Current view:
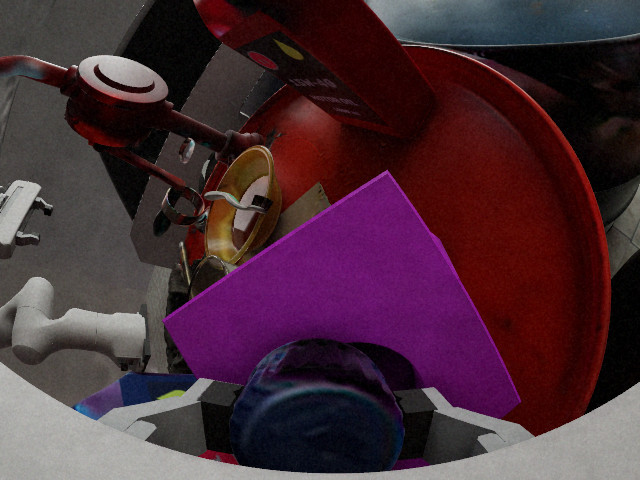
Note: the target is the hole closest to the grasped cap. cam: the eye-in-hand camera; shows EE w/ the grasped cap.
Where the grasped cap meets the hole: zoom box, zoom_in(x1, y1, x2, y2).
zoom_in(160, 110, 530, 480)
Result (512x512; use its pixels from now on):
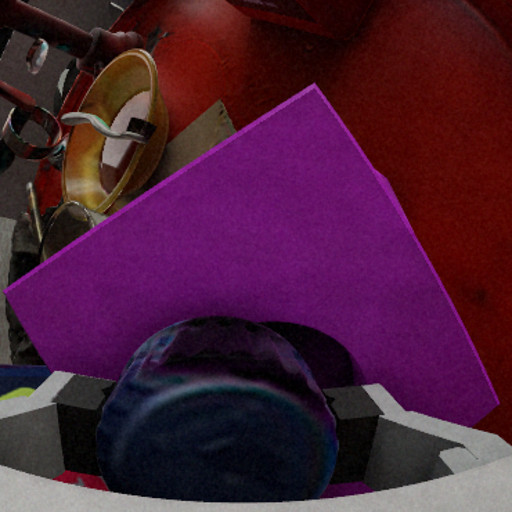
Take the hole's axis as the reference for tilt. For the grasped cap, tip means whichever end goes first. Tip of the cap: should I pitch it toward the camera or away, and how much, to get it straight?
Toward, 4°
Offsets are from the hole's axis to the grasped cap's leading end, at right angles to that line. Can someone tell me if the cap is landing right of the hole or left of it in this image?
It's landing left of it.
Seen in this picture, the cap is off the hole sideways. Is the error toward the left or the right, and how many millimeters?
Toward the left, 12.9 mm
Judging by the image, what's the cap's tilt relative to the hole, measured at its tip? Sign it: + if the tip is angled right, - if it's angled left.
-5°
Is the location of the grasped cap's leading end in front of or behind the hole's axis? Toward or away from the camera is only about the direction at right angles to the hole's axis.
In front
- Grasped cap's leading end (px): (216, 409)
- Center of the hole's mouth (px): (269, 415)
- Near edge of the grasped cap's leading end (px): (218, 315)
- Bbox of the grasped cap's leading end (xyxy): [118, 315, 315, 486]
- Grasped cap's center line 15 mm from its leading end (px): (216, 438)
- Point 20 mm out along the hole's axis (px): (273, 459)
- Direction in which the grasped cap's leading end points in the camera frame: [-0.01, 0.16, 0.99]
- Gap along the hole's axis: 3.3 mm
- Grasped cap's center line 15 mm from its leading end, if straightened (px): (210, 442)
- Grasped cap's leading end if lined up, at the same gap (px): (269, 421)
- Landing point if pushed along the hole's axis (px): (217, 404)
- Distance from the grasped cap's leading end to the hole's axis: 13.3 mm
